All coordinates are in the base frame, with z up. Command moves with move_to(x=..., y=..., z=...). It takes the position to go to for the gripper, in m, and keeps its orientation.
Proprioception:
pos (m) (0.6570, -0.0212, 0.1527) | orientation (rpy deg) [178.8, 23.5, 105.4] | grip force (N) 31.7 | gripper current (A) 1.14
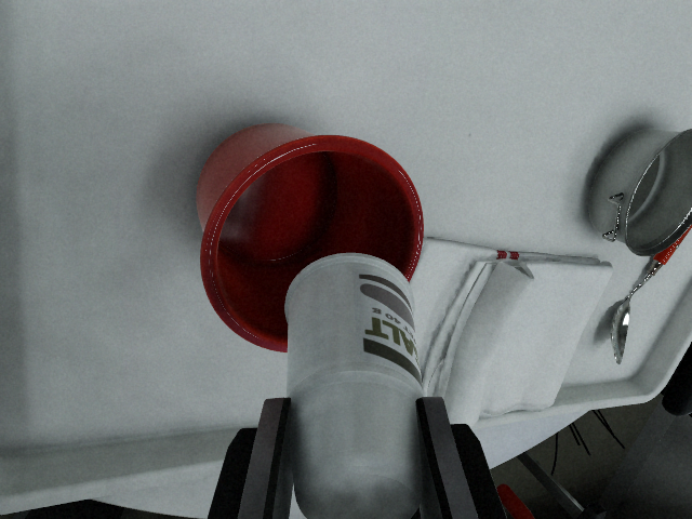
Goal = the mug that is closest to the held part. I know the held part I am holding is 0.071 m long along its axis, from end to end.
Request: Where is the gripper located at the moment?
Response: (0.6570, -0.0212, 0.1527)
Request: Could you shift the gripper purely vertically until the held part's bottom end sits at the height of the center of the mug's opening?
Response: move_to(x=0.6570, y=-0.0212, z=0.1293)
